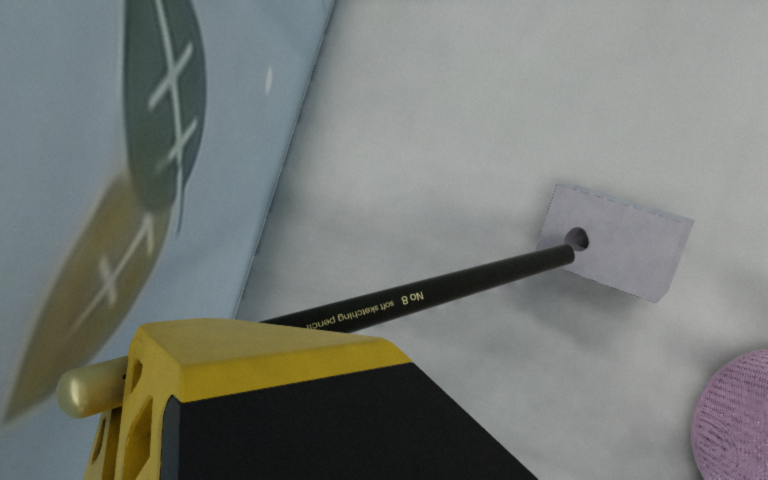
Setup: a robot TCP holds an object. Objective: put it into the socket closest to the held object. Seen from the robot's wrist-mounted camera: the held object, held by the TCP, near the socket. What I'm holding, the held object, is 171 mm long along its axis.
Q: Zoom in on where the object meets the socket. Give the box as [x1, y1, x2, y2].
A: [510, 190, 620, 300]
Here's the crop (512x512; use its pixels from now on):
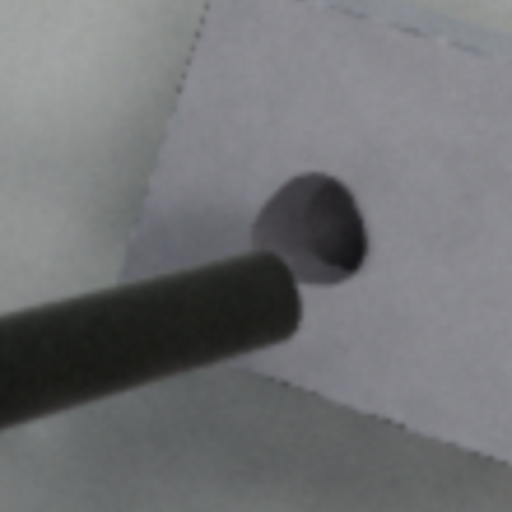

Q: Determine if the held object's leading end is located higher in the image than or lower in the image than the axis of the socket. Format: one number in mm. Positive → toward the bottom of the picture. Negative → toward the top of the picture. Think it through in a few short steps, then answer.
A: Leading end at (256, 299), socket at (310, 232)
Gap along the axis ≈ 28.9 mm
Pushed straight in, it lands at (348, 273)
Its miss has a component of 40.4 px toward the bottom of the picture
Scale that way ≈ 12.18 px/mm
Offset = 40.4 / 12.18 = 3.3 mm
=> 3.3

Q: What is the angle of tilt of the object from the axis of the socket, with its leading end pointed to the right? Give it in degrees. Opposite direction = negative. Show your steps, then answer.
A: Leading end at (256, 299)
30 mm back along its center line: (63, 354)
If it were straight, that would be at (136, 333)
The difference has a component of 75.2 px to the left
At about 14.95 px/mm, that's 75.2 / 14.95 = 5.0 mm
Its back end leans asin(5.0 / 30) = 10° that way, so its leading end points to the right
=> 10

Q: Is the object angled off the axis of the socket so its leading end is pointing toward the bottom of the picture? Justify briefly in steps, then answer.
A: Leading end at (256, 299)
30 mm back along its center line: (63, 354)
If it were straight, that would be at (136, 333)
The difference has a component of 26.2 px toward the bottom of the picture
At about 15.2 px/mm, that's 26.2 / 15.2 = 1.7 mm
Its back end leans asin(1.7 / 30) = 3° that way, so its leading end points toward the top of the picture
=> no
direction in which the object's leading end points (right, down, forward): [0.64, -0.11, 0.76]
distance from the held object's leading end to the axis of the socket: 4.6 mm
